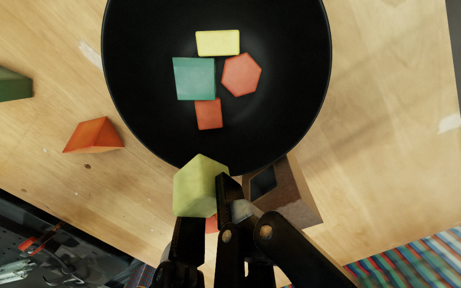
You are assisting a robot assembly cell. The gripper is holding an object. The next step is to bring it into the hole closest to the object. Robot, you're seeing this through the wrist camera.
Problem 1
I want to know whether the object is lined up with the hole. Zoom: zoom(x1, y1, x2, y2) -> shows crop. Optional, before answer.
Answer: zoom(140, 98, 330, 288)
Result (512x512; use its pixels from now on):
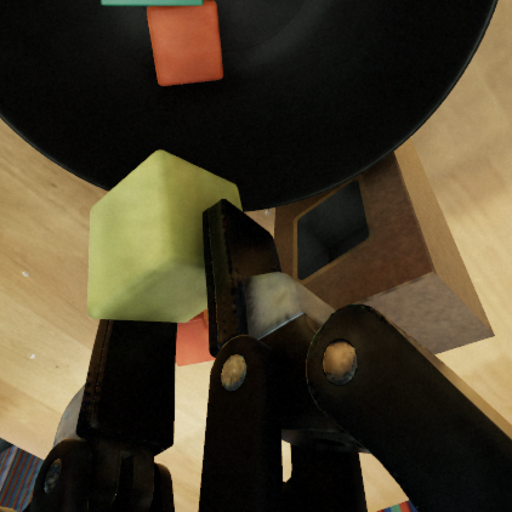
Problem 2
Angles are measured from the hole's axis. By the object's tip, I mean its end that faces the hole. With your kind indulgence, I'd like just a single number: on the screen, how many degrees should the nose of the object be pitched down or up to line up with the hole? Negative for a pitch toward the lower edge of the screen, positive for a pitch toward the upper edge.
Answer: -12.5°
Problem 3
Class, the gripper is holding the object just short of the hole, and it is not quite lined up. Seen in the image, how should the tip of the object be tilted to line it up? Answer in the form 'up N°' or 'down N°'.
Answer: down 12.5°
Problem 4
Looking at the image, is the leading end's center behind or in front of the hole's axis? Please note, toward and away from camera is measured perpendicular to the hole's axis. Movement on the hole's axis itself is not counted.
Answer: in front
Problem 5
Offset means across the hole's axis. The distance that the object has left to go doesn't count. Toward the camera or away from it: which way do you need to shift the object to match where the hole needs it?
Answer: Away
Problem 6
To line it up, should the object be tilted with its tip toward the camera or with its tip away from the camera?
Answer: Tilt it 24.6° with its tip toward the camera.
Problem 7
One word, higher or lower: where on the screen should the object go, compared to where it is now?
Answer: higher
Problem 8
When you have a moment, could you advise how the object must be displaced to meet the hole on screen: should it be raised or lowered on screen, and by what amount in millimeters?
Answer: Raised, 31.1 mm
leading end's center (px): (213, 251)
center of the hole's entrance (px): (329, 227)
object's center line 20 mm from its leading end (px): (164, 239)
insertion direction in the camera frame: [0.67, 0.66, 0.33]
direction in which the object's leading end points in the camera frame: [0.59, 0.38, 0.71]
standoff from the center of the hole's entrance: 3.53 cm
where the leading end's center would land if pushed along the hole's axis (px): (287, 311)
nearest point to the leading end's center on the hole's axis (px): (266, 166)
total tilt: 27.4 degrees
